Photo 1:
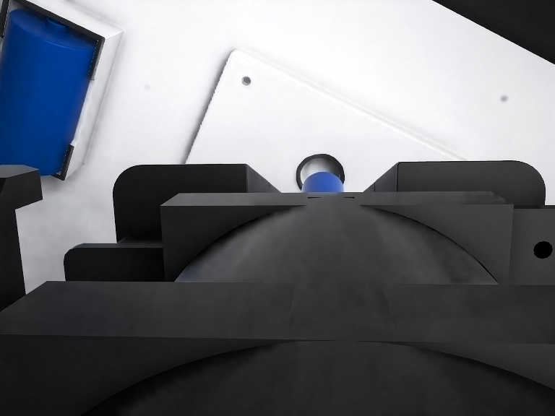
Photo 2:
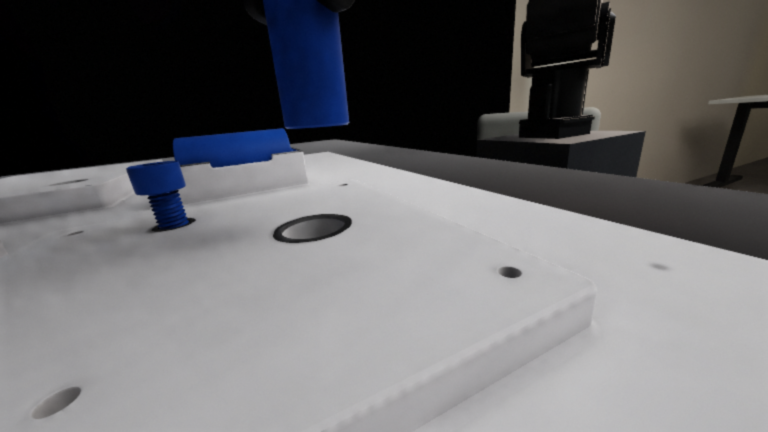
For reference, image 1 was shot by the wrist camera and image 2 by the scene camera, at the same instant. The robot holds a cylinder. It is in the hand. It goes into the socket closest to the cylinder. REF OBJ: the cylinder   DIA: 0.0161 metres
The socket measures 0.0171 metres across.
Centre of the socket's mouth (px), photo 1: [320, 176]
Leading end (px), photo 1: [322, 190]
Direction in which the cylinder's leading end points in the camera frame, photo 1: [0.08, -0.45, 0.89]
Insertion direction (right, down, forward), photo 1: [0.10, -0.45, 0.89]
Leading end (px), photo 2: [317, 126]
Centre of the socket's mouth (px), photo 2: [313, 226]
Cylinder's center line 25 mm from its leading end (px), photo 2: [302, 11]
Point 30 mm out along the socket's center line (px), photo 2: [293, 110]
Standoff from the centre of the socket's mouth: 26 mm
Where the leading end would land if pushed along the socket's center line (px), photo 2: [332, 221]
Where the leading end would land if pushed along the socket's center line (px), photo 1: [324, 165]
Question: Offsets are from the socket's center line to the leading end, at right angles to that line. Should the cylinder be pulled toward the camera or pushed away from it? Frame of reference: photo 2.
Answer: pulled
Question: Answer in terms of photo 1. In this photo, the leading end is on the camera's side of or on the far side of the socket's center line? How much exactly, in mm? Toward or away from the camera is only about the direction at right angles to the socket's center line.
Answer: Camera's side, 5 mm
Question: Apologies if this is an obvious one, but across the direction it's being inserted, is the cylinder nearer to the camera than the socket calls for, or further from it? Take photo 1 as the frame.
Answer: nearer
